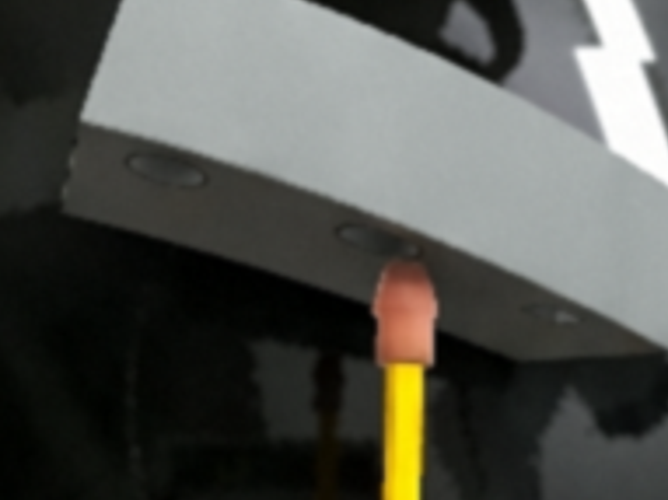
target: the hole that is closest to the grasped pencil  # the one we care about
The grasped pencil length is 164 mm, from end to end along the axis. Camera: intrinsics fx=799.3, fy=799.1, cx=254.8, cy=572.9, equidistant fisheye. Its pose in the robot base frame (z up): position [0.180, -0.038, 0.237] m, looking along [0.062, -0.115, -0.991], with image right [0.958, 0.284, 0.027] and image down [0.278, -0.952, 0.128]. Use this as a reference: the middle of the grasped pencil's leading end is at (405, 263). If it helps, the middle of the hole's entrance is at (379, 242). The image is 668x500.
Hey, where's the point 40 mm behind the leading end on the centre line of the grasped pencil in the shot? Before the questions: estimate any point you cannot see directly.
(403, 449)

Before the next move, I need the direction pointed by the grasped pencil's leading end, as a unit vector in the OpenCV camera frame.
[0.02, -0.99, -0.12]

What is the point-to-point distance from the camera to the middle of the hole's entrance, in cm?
17.3 cm

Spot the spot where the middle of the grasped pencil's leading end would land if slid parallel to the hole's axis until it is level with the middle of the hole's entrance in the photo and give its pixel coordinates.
(407, 252)

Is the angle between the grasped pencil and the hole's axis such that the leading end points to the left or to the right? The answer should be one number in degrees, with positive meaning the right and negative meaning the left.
-12

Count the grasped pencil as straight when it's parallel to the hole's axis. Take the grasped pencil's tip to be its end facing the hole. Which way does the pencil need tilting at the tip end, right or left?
Right

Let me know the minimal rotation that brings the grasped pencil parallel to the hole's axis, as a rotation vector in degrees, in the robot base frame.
[0, 0, -13]

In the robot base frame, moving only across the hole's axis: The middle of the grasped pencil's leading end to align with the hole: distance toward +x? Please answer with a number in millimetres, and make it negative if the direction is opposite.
-6.6

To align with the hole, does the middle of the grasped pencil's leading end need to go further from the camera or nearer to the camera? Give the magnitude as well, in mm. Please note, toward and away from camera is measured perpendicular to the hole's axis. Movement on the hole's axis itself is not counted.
Hard to tell from this view: probably between 5.0 mm nearer and 6.0 mm further. I'd look again from closer, or from another side.

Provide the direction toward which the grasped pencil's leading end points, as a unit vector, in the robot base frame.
[-0.26, 0.97, 0.00]

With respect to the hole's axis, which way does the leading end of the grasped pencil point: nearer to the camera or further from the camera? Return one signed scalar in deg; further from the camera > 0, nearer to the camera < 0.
-1
